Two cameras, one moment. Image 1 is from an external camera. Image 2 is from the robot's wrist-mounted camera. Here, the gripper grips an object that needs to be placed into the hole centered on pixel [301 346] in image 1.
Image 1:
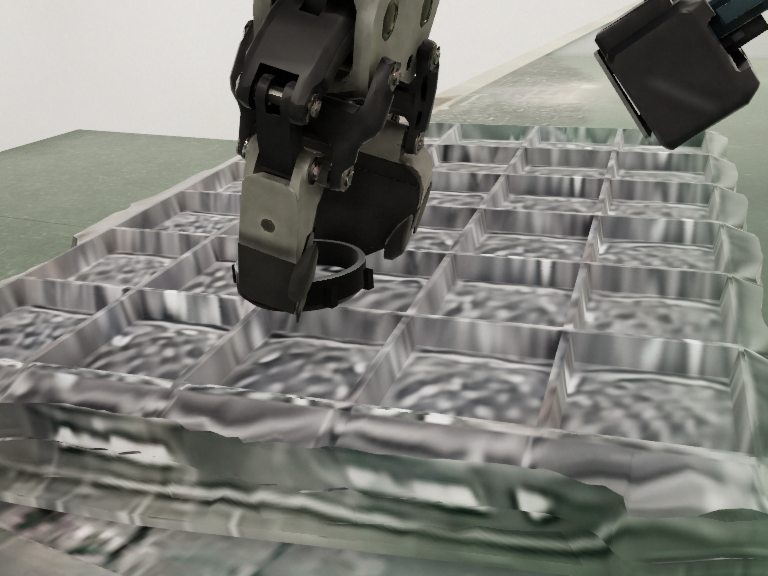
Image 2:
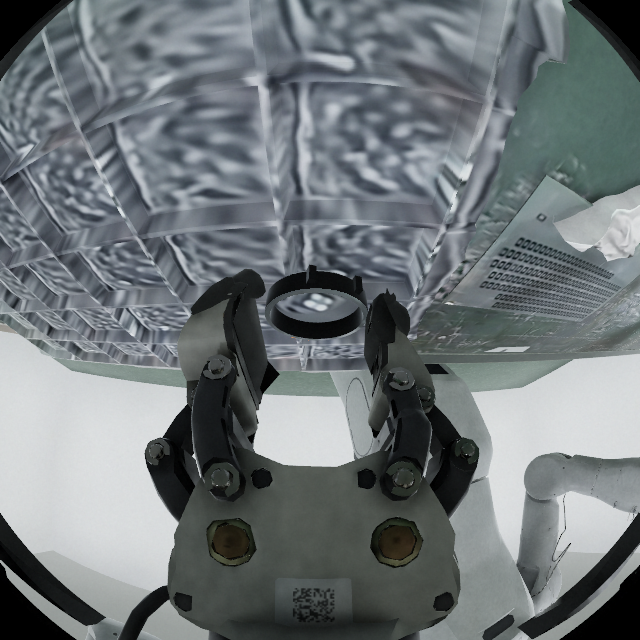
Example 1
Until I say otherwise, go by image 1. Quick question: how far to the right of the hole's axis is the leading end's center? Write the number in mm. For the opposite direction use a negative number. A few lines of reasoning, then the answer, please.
Leading end at [302, 290], hole at [301, 346]
Gap along the axis ≈ 12.2 mm
Pushed straight in, it lands at [305, 320]
Its miss has a component of 5.4 px to the right
Scale that way ≈ 2.81 px/mm
Offset = 5.4 / 2.81 = 1.9 mm
So: 1.9
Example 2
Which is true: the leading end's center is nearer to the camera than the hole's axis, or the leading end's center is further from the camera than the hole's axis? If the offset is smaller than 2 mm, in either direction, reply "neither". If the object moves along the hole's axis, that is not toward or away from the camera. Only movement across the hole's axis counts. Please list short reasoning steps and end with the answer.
Image 1: leading end at [302, 290], hole at [301, 346]
Image 2: leading end at [316, 297], hole at [358, 267]
Let g be the gap along the axis, d the offset away from image 1's camera, and s the offset to the right in image 1
s ≈ 1.9 mm
In image 1 it looks 20.3 mm out along the axis: 0.9 g + 0.43 d = 20.3
In image 2 it looks -21.3 mm across the axis (right is positive): -0.97 d - 0.24 s = -21.3
Solving: g = 12.3 mm, d = 21.5 mm
So: further
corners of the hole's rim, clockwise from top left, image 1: [183, 381], [267, 302], [404, 315], [344, 401]
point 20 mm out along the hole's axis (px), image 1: [297, 292]
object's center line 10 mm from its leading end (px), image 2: [316, 315]
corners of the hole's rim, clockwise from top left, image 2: [284, 225], [439, 229], [409, 299], [294, 300]
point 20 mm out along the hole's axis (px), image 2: [362, 302]
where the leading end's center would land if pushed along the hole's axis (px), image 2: [316, 276]
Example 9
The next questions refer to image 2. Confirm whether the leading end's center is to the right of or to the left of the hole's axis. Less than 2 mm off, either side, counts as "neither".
left
